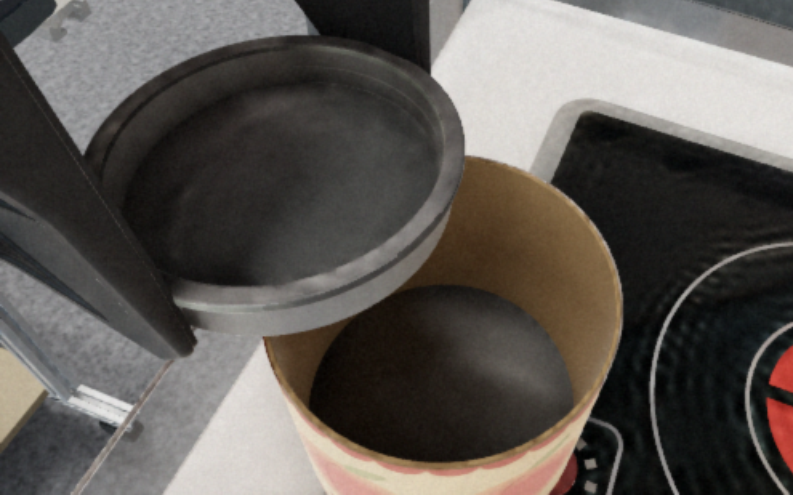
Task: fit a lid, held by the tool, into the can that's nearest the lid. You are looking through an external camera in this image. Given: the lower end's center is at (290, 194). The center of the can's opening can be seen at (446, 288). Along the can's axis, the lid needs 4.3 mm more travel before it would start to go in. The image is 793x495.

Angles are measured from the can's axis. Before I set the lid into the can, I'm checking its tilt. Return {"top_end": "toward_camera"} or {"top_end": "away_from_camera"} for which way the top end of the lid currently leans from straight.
{"top_end": "away_from_camera"}
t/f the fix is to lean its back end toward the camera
true
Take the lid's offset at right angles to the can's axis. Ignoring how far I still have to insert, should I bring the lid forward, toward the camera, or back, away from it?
I should bring it forward.
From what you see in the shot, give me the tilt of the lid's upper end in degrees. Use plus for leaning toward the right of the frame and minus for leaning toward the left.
-2°
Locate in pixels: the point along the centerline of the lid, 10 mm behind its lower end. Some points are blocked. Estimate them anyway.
(280, 157)
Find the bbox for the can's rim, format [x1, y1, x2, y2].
[271, 159, 615, 463]
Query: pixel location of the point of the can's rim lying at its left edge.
(266, 316)
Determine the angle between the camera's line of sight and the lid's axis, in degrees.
43
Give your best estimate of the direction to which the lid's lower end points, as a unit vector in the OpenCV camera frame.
[-0.04, 0.68, 0.73]
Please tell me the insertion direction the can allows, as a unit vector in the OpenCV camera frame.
[-0.08, 0.64, 0.77]
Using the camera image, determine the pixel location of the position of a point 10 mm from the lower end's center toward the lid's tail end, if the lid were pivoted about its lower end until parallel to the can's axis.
(282, 160)
